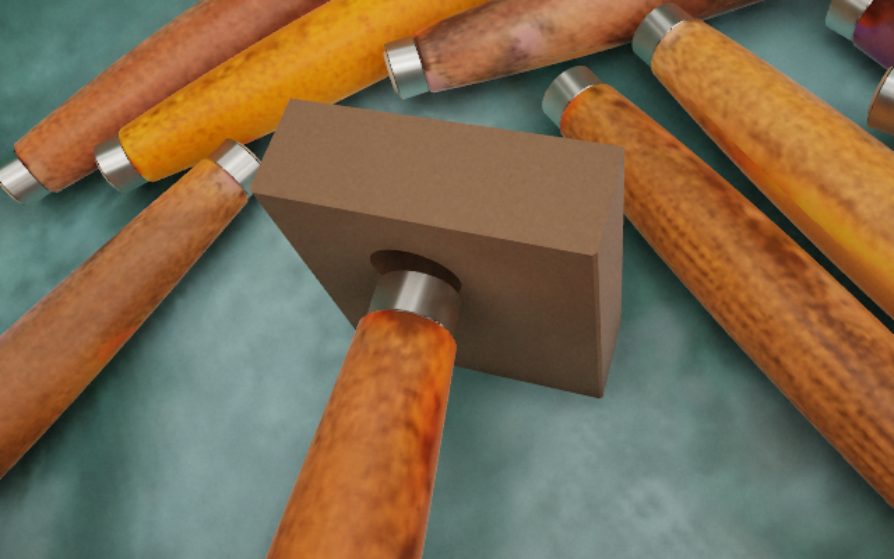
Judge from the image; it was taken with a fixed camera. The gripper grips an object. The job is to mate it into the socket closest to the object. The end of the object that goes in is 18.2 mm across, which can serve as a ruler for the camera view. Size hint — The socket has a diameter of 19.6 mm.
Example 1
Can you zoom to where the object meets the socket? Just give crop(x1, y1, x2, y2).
crop(110, 49, 620, 559)
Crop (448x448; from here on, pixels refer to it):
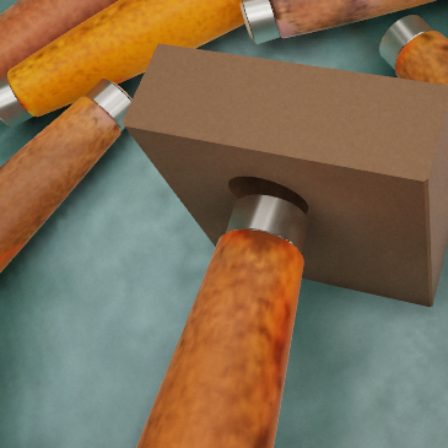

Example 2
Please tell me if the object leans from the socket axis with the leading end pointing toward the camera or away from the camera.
Away

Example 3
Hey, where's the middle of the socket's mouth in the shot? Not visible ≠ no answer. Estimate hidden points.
(268, 197)

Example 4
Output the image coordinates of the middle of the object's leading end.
(272, 209)

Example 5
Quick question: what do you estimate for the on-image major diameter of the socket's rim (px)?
84 px

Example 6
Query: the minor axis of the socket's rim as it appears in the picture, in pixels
31 px

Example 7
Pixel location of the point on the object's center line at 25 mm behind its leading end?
(245, 309)

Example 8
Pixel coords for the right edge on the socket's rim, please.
(308, 211)

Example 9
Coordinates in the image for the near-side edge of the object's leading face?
(279, 191)

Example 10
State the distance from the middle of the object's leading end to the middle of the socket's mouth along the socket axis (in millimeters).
3 mm

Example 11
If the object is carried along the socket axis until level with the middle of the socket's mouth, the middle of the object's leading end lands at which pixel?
(276, 199)
